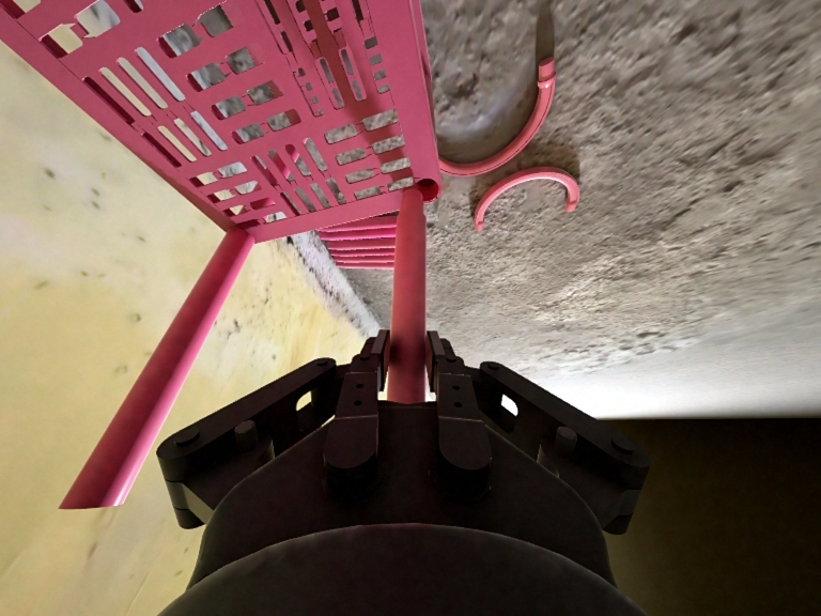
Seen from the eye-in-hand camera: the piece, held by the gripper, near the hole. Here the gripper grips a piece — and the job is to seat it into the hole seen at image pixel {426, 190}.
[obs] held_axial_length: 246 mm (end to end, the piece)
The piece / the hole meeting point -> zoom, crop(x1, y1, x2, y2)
crop(350, 150, 470, 270)
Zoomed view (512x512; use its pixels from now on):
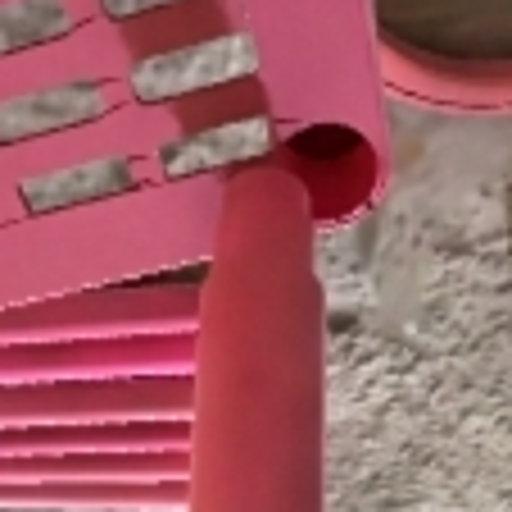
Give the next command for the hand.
Tilt the piece's rear end 11° toward the camera, pivoting on its leading end. Move the piece 12.3 mm right and 2.8 mm toward the camera. Then slide it straight in.
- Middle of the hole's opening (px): [326, 173]
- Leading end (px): [265, 202]
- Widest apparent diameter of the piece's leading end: 88 px
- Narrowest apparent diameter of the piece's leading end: 69 px
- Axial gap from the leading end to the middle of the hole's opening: 5.0 mm
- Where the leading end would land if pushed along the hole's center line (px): [266, 188]
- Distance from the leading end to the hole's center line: 12.6 mm
